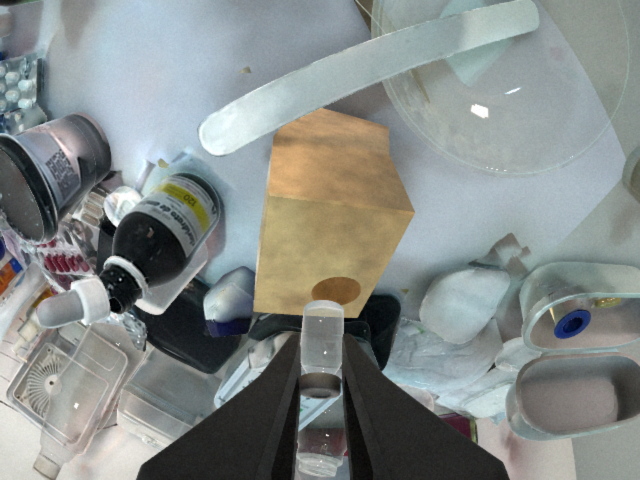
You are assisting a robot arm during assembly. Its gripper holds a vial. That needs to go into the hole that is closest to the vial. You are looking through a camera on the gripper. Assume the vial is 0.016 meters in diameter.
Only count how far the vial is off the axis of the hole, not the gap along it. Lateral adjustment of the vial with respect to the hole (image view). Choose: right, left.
Right

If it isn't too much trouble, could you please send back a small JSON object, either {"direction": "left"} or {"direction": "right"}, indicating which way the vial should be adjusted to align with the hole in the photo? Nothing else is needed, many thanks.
{"direction": "right"}

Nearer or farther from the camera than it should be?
nearer

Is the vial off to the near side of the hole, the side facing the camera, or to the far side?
near

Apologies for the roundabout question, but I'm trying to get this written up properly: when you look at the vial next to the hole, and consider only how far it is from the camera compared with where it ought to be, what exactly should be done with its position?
Move it farther from the camera

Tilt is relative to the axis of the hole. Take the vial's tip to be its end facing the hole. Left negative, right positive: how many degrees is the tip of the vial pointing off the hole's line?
6.8°

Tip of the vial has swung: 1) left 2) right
2

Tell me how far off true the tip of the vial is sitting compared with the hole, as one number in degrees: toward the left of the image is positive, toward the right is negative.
-6.8°
